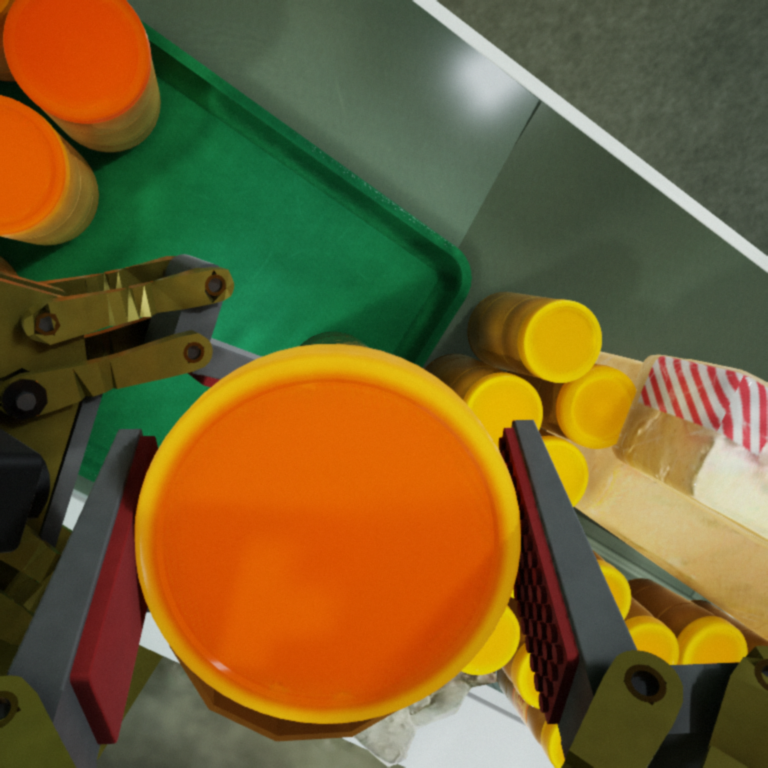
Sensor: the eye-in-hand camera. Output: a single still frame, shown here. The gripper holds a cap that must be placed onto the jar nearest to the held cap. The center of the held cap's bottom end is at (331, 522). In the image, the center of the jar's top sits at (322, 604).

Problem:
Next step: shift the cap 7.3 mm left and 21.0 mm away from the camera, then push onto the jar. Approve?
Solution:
Not yet. Swing the cap's back end 8 deg right and 3 deg away from the camera, pivoting on its leading end. Then make that move, and push it straight on.
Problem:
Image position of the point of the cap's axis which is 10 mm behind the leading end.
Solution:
(330, 539)
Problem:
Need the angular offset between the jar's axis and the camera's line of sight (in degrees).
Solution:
26 deg
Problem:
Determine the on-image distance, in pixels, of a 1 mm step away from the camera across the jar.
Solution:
4.1
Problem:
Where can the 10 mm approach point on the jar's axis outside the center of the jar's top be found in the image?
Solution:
(327, 624)
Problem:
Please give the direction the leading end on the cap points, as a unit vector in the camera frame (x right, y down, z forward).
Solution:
[-0.04, -0.14, 0.99]
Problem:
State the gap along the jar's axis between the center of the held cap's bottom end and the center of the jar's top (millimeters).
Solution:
8.8 mm
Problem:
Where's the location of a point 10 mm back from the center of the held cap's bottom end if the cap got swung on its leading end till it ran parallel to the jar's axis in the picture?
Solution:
(338, 539)
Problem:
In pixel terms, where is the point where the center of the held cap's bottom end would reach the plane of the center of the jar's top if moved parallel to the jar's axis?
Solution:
(326, 509)
